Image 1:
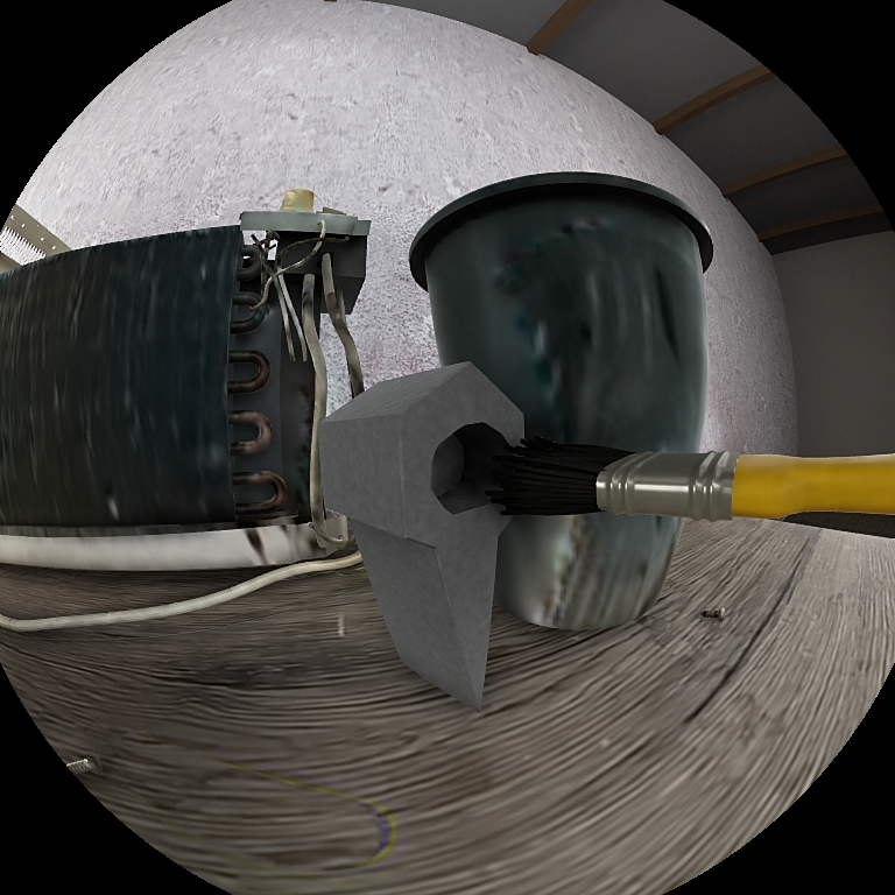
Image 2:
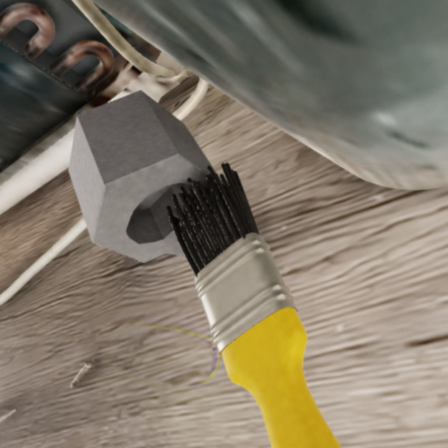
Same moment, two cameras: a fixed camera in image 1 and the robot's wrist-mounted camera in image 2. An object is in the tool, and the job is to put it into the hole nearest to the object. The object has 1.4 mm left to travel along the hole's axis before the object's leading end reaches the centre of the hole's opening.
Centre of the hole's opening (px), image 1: (476, 465)
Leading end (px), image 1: (518, 474)
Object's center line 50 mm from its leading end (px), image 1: (704, 481)
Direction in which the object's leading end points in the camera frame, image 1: [-0.61, 0.02, 0.79]
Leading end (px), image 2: (200, 191)
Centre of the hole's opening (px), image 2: (160, 214)
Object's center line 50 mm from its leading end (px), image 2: (248, 311)
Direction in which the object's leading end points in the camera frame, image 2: [-0.30, -0.73, 0.61]
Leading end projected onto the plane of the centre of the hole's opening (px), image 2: (198, 188)
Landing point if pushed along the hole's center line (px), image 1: (514, 474)

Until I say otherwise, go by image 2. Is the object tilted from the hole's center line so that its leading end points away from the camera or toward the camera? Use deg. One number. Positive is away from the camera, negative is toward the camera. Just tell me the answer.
0

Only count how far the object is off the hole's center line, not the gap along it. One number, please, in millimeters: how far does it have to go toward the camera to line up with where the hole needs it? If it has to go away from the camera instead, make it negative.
-2.3 mm

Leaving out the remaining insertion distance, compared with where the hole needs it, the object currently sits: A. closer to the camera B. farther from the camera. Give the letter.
A
